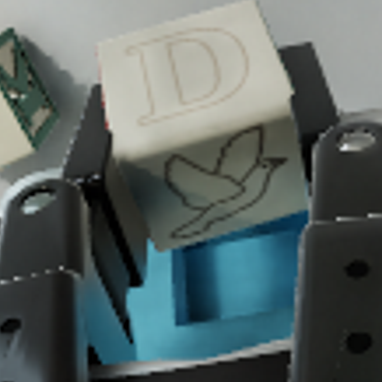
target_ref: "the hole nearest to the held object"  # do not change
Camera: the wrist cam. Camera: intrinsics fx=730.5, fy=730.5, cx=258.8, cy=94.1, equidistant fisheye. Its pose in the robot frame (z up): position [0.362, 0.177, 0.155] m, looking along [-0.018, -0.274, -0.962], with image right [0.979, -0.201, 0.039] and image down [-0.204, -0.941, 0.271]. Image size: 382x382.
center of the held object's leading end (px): [220, 174]
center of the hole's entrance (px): [242, 255]
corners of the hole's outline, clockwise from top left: [169, 215], [303, 188], [327, 298], [174, 327]
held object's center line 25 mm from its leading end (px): [194, 88]
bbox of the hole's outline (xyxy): [169, 188, 327, 327]
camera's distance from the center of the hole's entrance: 16.0 cm
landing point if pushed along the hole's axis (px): [241, 243]
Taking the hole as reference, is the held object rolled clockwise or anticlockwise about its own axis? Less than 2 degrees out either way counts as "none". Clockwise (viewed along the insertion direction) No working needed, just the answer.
anticlockwise
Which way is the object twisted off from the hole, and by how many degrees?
Counterclockwise, 7°
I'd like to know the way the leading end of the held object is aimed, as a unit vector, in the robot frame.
[-0.01, -0.86, -0.50]
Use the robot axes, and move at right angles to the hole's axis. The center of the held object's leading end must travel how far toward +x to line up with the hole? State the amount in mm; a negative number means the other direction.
0
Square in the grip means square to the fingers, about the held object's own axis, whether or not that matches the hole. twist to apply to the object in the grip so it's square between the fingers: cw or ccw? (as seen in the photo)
cw
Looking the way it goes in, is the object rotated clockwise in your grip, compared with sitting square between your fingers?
No
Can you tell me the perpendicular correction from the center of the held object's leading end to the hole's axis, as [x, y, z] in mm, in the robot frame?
[0.0, -1.3, 3.0]
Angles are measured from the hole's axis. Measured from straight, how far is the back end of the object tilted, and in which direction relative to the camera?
6°, toward the camera
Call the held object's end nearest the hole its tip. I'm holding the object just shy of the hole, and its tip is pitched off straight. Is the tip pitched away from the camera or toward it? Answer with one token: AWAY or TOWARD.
AWAY
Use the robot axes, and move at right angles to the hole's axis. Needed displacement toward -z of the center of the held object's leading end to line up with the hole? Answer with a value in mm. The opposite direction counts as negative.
-3
